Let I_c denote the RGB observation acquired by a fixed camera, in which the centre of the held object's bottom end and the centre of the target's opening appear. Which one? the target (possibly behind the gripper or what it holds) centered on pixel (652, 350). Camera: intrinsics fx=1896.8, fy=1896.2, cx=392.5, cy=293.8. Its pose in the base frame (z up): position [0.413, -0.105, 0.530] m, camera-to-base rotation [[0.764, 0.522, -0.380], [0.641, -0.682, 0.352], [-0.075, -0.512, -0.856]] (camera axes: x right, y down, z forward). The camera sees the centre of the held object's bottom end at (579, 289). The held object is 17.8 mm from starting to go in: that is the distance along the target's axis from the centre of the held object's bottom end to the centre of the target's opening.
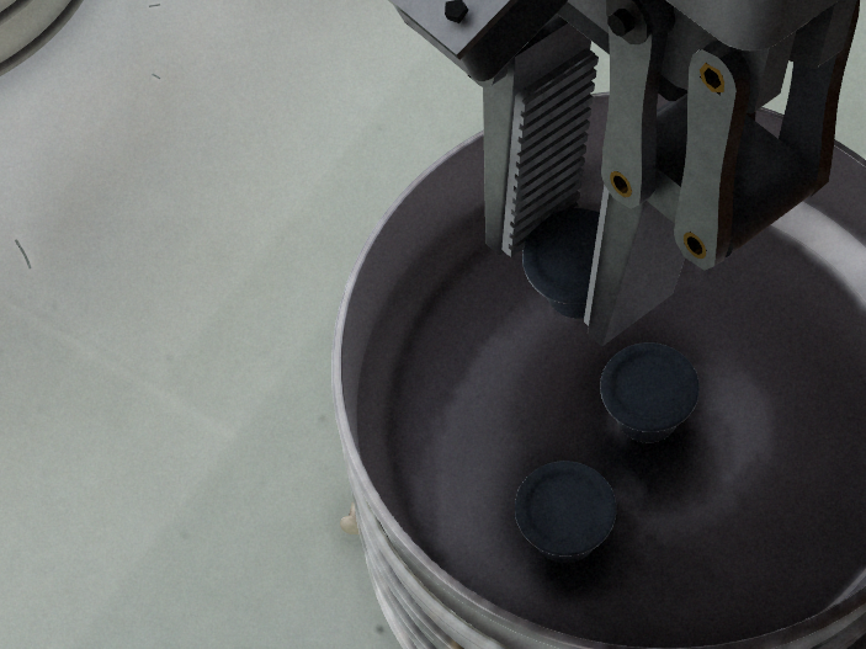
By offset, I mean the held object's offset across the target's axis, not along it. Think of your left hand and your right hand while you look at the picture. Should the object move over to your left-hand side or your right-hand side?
It should move over to the right-hand side.
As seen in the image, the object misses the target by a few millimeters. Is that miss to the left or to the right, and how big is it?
To the left, 17.9 mm
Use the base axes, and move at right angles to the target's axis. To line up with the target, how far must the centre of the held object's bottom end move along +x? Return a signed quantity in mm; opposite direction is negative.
+17.9
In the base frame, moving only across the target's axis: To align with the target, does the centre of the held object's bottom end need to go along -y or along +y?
+y
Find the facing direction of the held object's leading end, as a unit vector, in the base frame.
[0.03, 0.06, -1.00]
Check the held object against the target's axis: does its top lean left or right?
Left
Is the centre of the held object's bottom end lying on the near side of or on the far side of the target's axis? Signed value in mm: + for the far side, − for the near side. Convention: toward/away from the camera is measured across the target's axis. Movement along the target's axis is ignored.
+5.4
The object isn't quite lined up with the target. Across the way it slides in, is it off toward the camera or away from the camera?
away
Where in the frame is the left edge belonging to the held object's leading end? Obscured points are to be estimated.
(545, 288)
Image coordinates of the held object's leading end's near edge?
(578, 319)
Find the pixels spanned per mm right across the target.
4.2
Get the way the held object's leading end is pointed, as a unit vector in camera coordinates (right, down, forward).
[0.14, 0.48, 0.87]
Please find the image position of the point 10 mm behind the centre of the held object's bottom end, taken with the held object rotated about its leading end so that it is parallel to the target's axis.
(580, 267)
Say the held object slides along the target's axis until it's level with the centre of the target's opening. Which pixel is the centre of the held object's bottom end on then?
(579, 326)
